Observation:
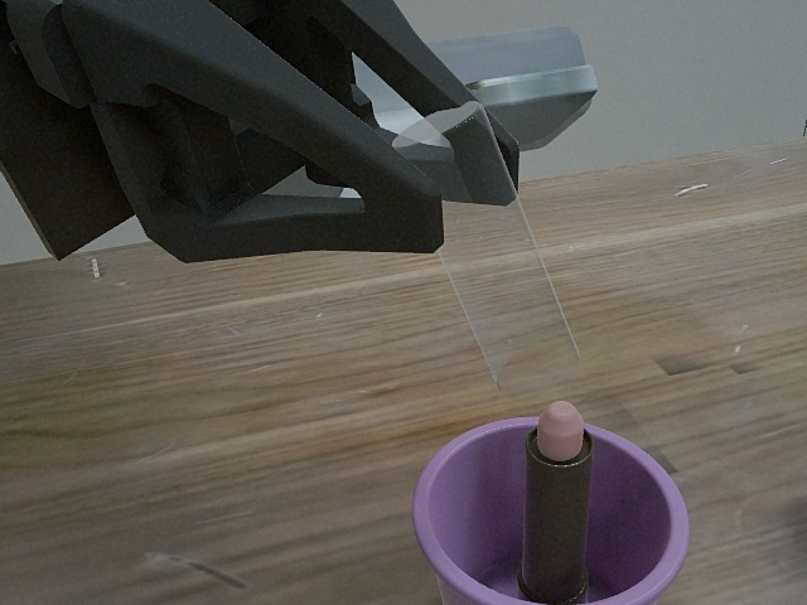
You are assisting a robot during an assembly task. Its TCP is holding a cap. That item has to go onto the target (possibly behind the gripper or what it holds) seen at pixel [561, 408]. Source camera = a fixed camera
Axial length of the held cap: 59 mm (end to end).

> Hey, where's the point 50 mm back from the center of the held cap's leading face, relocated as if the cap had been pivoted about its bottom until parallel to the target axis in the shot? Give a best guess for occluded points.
(542, 152)

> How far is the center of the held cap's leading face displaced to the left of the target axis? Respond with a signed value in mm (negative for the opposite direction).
6

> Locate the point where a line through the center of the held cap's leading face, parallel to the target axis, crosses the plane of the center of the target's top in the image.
(536, 391)

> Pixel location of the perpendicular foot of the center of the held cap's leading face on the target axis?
(562, 384)

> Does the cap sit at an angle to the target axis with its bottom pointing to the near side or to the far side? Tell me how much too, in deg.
0 deg

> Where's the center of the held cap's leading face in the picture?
(537, 367)

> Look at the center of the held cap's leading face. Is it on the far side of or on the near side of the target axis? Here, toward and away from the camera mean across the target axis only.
far side

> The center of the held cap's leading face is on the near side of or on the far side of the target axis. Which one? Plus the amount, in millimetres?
far side, 5 mm

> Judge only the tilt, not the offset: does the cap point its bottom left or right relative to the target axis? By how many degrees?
right, 20 deg

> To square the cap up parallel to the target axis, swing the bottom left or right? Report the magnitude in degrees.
left, 20 deg

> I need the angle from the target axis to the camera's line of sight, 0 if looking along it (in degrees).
51 deg
